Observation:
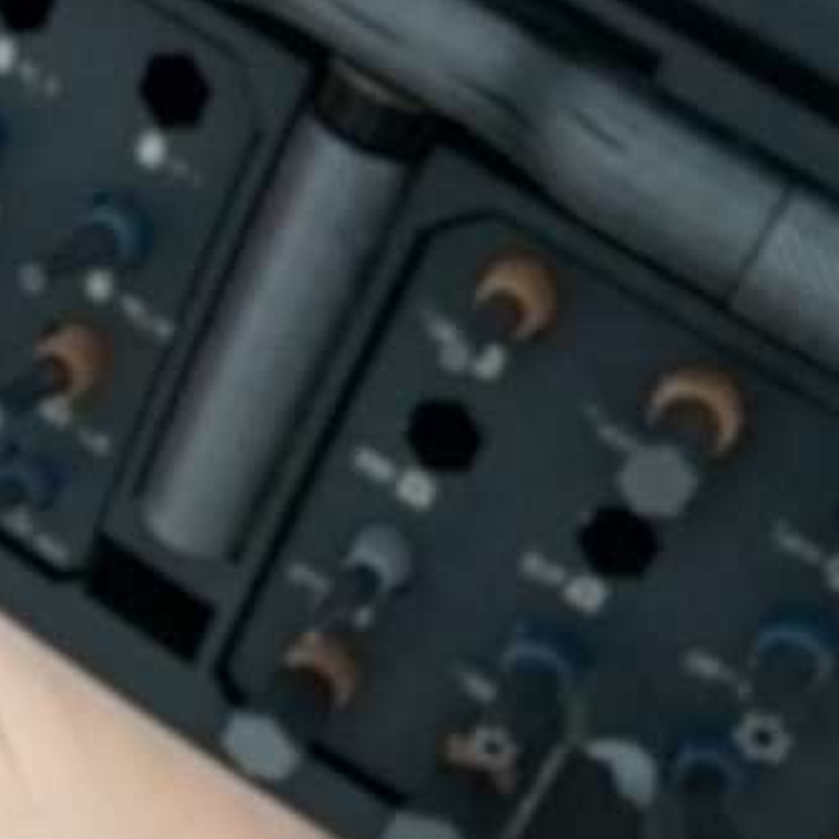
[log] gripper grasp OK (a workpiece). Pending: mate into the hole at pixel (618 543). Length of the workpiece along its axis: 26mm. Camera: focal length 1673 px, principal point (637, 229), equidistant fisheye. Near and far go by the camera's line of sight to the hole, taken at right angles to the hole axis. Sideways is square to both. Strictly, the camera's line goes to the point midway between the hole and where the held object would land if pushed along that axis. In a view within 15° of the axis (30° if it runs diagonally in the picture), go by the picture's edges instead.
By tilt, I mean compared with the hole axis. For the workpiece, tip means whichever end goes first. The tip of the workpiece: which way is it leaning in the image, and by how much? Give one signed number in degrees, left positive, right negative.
14.8°

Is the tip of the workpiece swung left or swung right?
It's swung left.

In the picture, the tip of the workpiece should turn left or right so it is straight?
right

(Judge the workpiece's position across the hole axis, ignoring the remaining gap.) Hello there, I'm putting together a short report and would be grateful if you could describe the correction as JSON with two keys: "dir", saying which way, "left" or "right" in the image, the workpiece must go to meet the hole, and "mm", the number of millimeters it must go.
{"dir": "left", "mm": 6.0}

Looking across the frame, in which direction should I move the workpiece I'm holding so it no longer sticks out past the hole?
To the left.

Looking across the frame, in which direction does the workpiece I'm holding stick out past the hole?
To the right.

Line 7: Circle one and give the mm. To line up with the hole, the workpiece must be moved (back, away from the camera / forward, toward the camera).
Forward, toward the camera, 2.0 mm

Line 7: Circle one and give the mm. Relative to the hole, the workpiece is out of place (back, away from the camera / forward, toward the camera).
Back, away from the camera, 2.0 mm
